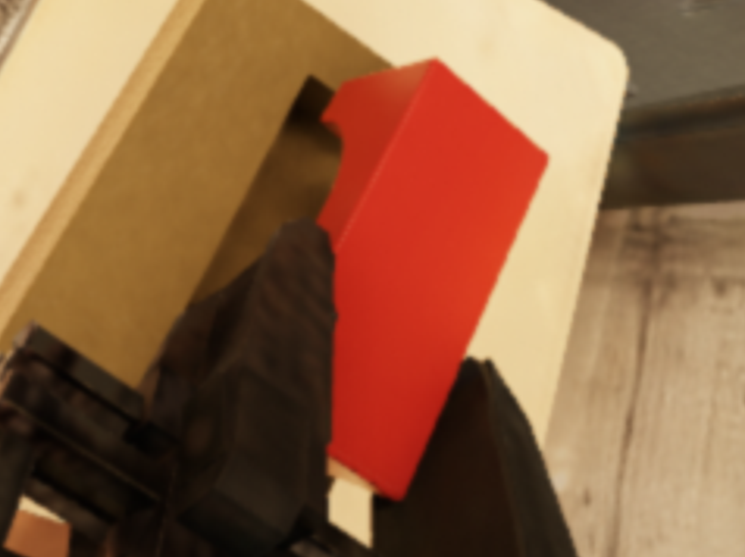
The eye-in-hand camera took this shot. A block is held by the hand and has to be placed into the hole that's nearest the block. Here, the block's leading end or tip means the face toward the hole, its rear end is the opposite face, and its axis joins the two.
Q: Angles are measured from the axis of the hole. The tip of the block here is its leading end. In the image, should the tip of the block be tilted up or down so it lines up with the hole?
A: down
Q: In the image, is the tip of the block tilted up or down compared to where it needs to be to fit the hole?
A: up
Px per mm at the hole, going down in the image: 5.5
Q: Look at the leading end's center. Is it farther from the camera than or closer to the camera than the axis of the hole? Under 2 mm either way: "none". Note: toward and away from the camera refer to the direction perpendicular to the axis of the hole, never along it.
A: none
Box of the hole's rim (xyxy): [143, 73, 433, 474]
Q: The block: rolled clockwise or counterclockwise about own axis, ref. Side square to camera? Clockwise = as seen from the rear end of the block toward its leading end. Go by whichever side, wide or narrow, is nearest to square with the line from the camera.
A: Clockwise
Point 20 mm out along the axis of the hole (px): [355, 260]
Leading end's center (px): [322, 261]
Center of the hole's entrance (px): [303, 262]
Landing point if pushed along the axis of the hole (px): [302, 262]
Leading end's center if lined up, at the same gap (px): [323, 261]
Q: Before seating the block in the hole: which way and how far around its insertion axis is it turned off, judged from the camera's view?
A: clockwise 3°
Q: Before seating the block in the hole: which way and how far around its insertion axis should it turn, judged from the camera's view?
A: counterclockwise 3°
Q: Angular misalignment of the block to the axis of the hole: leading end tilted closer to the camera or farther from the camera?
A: Closer
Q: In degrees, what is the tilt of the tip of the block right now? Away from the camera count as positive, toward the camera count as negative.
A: -3°
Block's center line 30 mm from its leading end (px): [420, 266]
